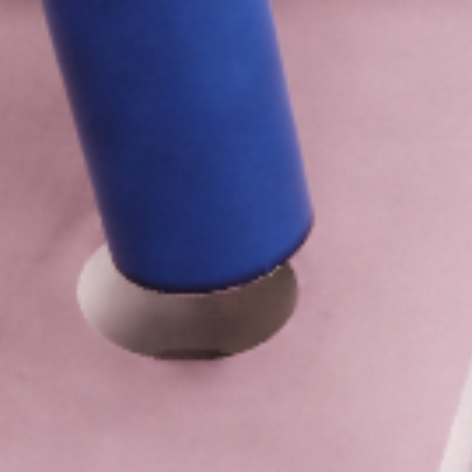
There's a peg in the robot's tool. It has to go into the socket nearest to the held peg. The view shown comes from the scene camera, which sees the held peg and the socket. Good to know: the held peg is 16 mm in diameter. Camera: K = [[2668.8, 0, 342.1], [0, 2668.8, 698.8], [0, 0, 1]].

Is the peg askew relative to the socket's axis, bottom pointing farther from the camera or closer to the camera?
Closer
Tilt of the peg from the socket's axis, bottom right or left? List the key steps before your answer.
Bottom at (212, 235)
10 mm back along its center line: (186, 125)
If it were straight, that would be at (212, 127)
The difference has a component of 26.0 px left
At about 13.58 px/mm, that's 26.0 / 13.58 = 1.9 mm
Its tail end leans asin(1.9 / 10) = 11° that way, so its bottom points right
So: Right
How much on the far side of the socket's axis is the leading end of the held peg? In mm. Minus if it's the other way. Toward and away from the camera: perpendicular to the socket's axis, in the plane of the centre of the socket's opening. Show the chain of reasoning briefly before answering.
Bottom at (212, 235), socket at (188, 288)
Gap along the axis ≈ 7.7 mm
Pushed straight in, it lands at (213, 314)
Its miss has a component of 26.2 px closer to the camera
Scale that way ≈ 8.19 px/mm
Offset = 26.2 / 8.19 = 3.2 mm
So: -3.2
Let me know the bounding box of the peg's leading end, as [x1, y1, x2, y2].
[110, 174, 315, 300]
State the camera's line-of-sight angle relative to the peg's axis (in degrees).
56
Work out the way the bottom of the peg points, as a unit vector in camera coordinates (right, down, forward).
[0.16, 0.70, 0.70]
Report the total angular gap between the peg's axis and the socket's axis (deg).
12
